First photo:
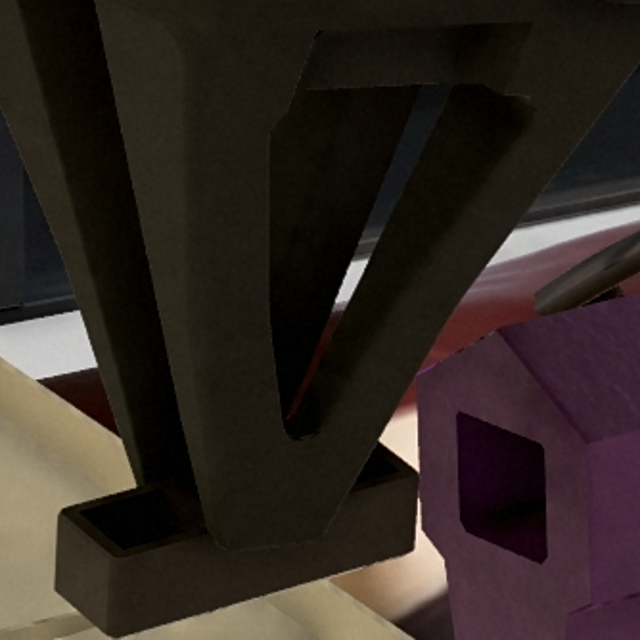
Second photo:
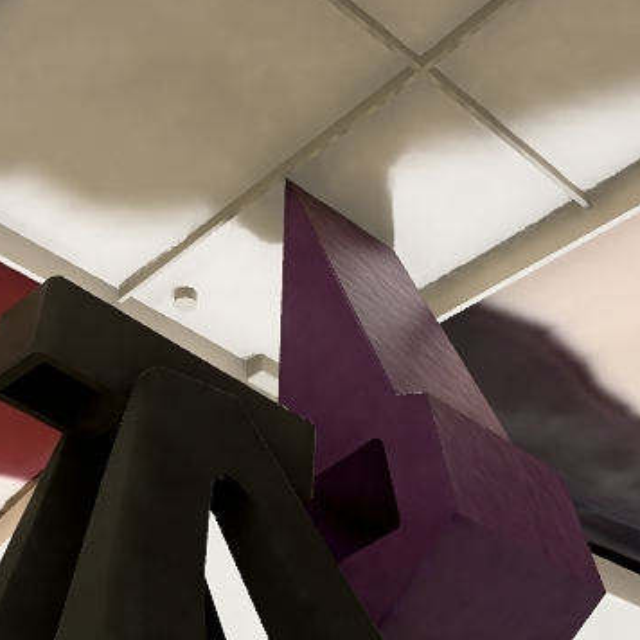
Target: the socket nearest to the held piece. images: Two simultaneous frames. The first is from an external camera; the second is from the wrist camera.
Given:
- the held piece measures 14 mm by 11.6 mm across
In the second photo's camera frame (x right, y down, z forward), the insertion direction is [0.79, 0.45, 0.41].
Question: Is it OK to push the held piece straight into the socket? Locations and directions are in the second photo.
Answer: Not yet. Twist the held piece 12° counterclockwise, as seen from its tail end. Move the held piece 3.4 mm away from the camera. Then slide it straight in.

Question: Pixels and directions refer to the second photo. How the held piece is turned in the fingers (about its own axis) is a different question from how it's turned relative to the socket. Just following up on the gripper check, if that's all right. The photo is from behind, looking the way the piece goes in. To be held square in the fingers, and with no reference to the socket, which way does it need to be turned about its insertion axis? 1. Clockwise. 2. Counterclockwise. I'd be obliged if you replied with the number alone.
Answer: 2

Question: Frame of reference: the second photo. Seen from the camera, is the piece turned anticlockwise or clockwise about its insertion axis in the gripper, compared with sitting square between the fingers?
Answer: Clockwise
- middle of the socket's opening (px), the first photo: (501, 487)
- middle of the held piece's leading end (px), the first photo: (389, 490)
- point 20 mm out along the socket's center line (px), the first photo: (368, 523)
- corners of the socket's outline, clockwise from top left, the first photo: (455, 409), (544, 445), (547, 567), (459, 529)
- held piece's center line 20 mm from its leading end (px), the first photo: (252, 529)
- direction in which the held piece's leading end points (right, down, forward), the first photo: [0.84, -0.21, 0.50]
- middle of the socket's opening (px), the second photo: (344, 506)
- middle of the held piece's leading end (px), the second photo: (281, 475)
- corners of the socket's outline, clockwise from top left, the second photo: (294, 490), (381, 433), (401, 525), (306, 580)
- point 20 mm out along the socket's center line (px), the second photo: (242, 454)
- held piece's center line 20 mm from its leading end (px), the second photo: (169, 413)
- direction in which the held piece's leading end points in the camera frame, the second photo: [0.78, 0.48, 0.40]
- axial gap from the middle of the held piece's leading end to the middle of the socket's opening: 15.1 mm
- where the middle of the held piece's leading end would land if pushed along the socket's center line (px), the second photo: (358, 514)
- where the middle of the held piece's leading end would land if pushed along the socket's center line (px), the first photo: (489, 463)

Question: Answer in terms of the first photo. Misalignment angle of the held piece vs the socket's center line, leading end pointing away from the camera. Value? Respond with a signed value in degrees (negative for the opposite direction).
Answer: -1

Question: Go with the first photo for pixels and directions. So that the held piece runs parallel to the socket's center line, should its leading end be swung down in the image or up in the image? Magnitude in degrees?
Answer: 1° down
